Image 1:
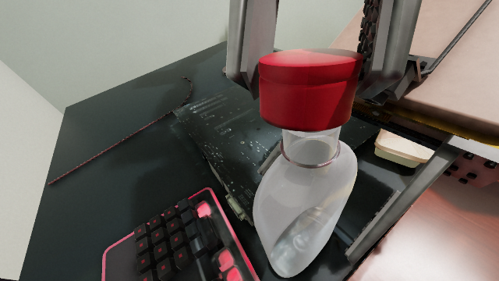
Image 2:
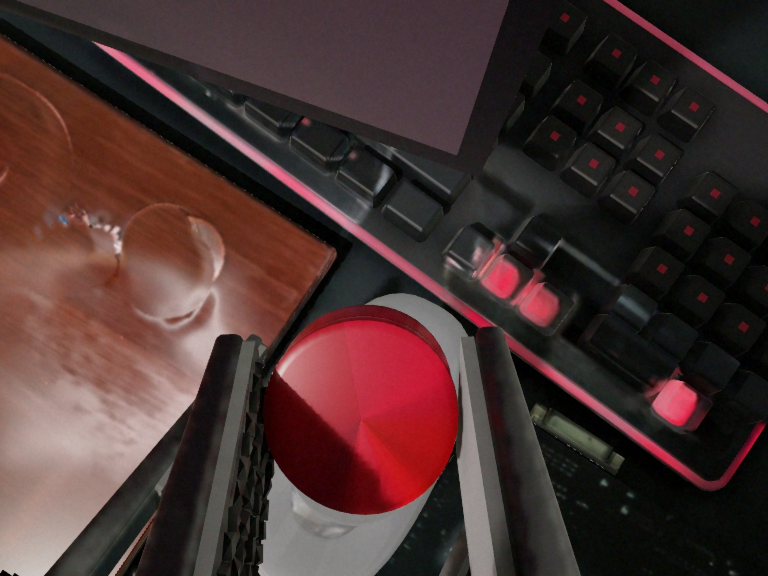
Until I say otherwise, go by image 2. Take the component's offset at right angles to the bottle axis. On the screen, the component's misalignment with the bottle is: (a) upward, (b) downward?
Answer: (a) upward

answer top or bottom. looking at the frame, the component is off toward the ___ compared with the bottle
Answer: top

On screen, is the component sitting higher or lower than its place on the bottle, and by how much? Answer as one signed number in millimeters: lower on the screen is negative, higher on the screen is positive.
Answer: +11 mm

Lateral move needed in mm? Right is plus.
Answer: -2 mm

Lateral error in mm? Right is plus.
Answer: 2 mm

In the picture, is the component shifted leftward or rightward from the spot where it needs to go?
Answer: It's shifted rightward.

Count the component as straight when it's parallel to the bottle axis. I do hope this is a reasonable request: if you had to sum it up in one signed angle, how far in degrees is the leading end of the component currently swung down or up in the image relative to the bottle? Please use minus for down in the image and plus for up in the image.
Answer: +14°

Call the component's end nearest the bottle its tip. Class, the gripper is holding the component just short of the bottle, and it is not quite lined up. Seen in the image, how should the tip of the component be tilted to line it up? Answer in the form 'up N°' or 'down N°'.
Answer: down 14°

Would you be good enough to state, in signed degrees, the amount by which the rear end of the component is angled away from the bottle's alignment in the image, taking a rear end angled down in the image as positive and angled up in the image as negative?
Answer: +14°
